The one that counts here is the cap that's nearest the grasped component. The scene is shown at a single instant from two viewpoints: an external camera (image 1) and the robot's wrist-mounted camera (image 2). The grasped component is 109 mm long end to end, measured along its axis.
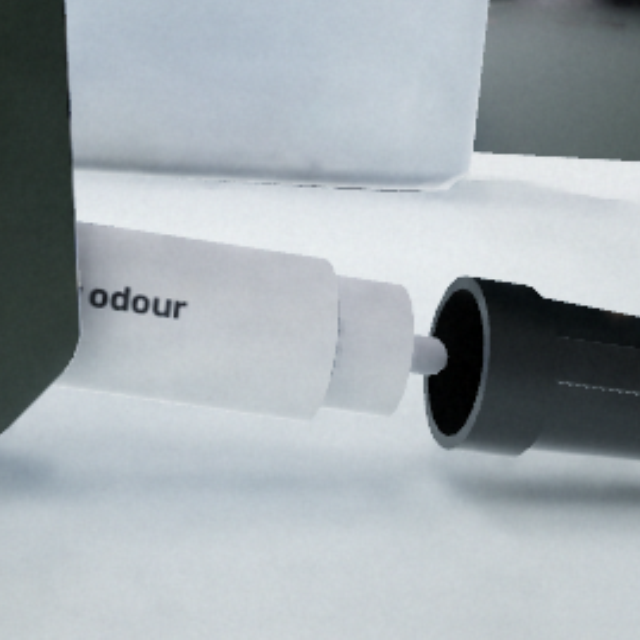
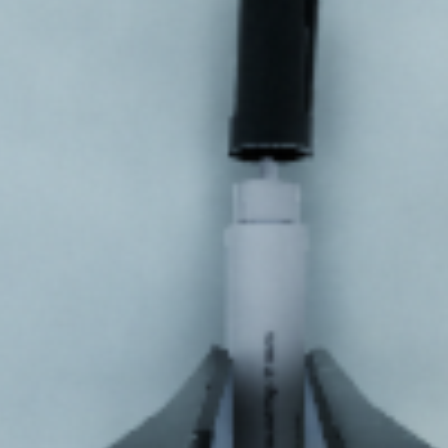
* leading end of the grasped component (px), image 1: (446, 358)
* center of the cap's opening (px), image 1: (454, 361)
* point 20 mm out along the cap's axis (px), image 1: (250, 330)
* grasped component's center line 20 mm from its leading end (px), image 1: (242, 328)
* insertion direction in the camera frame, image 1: [0.98, 0.16, 0.08]
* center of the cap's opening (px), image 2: (270, 154)
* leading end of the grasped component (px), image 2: (268, 158)
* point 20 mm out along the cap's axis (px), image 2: (269, 261)
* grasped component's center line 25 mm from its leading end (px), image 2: (268, 290)
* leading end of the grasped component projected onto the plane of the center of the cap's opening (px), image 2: (268, 154)
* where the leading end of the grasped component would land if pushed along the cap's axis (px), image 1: (453, 359)

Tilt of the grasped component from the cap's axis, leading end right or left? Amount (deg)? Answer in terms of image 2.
left, 1 degree

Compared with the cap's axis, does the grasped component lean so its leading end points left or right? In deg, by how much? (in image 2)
left, 1 degree
